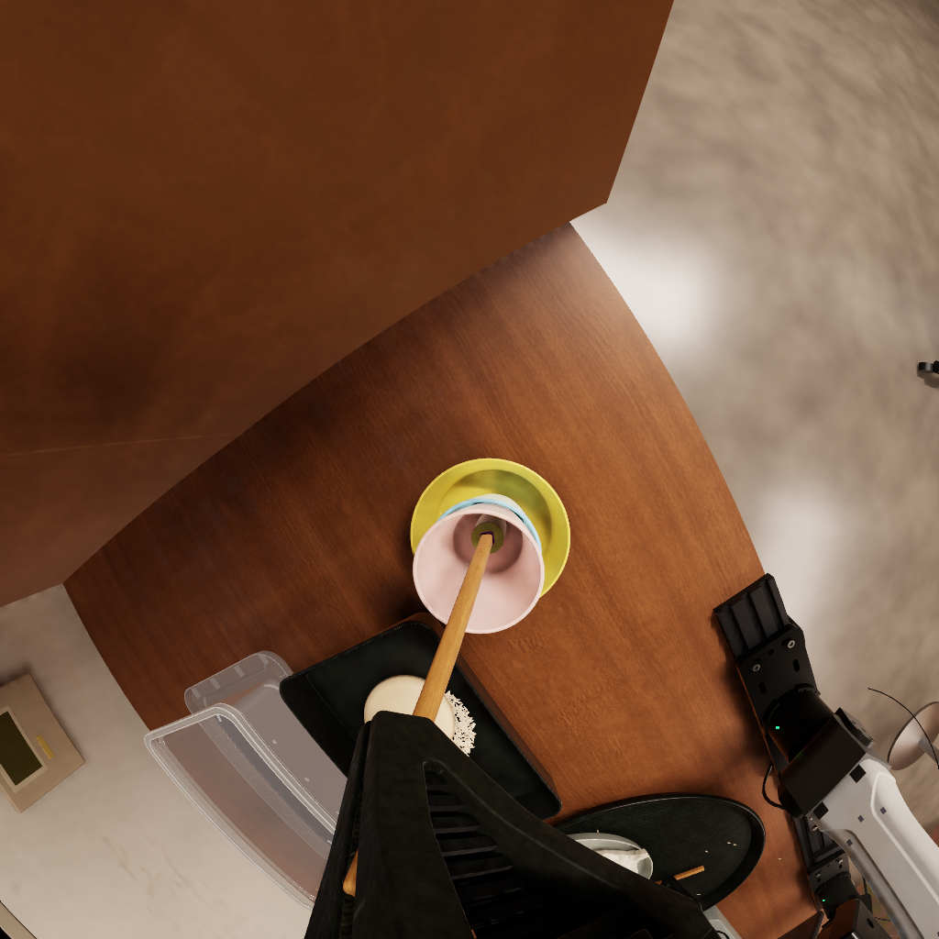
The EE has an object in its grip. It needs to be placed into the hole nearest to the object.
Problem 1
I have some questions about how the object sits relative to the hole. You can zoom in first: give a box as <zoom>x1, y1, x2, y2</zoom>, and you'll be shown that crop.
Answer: <zoom>450, 480, 550, 580</zoom>
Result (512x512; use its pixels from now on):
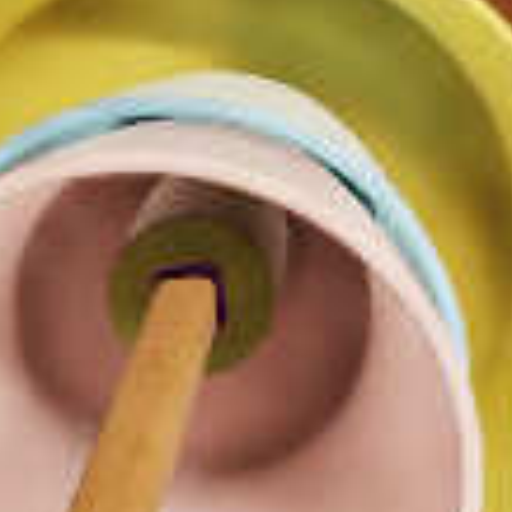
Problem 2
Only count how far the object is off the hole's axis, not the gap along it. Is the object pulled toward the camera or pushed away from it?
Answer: pulled
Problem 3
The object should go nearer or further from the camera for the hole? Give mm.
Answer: Further, 4.8 mm.
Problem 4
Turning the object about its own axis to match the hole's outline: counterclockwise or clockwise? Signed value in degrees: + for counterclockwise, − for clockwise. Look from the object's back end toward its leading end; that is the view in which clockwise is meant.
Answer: 5.1
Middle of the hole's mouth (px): [190, 298]
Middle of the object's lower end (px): [187, 304]
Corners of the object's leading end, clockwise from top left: [156, 277], [214, 276], [217, 331], [160, 332]
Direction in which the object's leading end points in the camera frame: [0.12, -0.11, 0.99]
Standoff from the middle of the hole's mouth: 20.3 mm
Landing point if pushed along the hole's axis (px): [201, 265]
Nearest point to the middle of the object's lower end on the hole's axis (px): [176, 340]
